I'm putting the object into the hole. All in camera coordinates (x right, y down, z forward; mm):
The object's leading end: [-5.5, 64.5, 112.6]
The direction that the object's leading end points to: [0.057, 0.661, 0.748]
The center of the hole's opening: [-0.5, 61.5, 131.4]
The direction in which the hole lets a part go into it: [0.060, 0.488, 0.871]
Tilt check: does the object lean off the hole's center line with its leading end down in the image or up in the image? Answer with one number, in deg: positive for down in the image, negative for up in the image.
12.2

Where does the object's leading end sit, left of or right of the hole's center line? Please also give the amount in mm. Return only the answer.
Left, 4 mm

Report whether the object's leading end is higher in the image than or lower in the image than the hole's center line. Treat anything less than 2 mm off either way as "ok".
Lower
